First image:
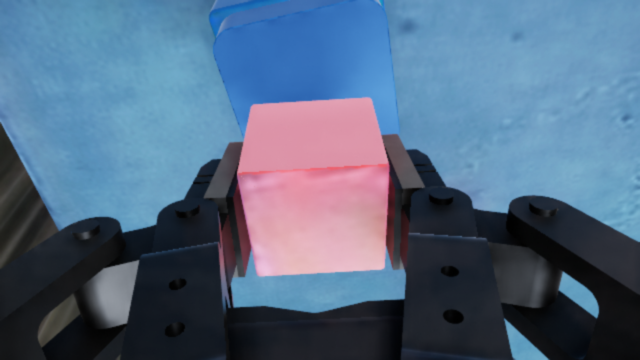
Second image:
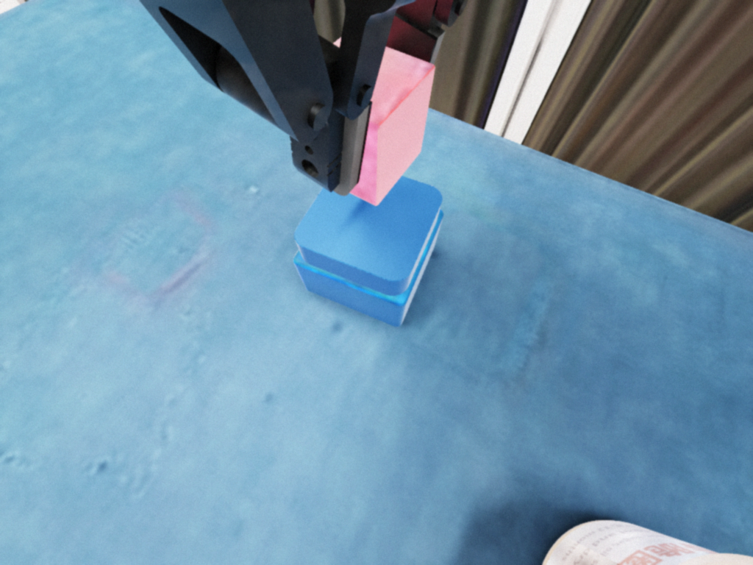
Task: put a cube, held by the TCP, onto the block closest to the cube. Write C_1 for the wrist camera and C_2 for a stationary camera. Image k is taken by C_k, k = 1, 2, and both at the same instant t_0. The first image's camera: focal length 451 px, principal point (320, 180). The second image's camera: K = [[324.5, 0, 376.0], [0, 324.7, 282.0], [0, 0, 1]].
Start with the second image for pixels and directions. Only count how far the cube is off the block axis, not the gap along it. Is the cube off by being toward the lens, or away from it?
Away from the lens, 2.7 mm.
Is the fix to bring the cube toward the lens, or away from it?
Toward the lens, 2.7 mm.
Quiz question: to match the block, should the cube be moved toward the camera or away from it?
Toward it
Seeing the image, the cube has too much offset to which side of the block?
The left
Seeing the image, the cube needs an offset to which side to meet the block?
The right
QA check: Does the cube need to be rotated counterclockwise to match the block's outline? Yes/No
Yes
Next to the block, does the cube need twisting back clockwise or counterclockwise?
counterclockwise
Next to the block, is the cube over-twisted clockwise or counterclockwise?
clockwise
